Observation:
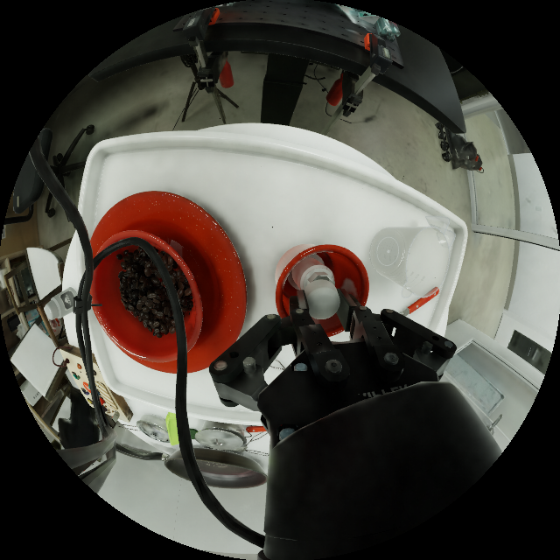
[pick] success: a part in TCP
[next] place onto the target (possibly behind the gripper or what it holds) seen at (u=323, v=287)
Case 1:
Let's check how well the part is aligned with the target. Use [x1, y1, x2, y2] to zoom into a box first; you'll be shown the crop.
[260, 250, 360, 350]
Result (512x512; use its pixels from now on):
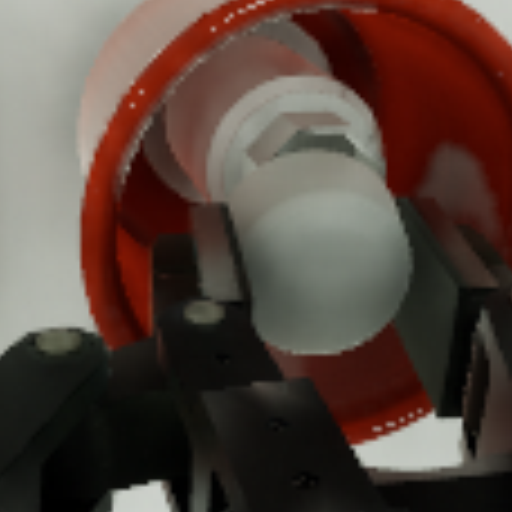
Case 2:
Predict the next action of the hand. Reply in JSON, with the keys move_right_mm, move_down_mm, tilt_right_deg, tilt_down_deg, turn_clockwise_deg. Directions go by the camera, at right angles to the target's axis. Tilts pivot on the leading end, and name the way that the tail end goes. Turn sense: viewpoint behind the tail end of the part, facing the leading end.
{"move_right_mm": 7.6, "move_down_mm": -3.3, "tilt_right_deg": 7, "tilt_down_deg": -6, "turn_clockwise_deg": 0}
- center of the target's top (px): (324, 192)
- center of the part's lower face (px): (307, 237)
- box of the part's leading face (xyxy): [214, 150, 397, 318]
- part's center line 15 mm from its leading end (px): (324, 280)
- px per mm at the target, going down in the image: 5.2
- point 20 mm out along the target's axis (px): (362, 228)
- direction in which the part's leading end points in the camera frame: [0.01, -0.37, 0.93]
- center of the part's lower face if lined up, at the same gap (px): (350, 217)
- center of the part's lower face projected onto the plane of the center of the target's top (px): (284, 211)
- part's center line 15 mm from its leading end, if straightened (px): (336, 270)
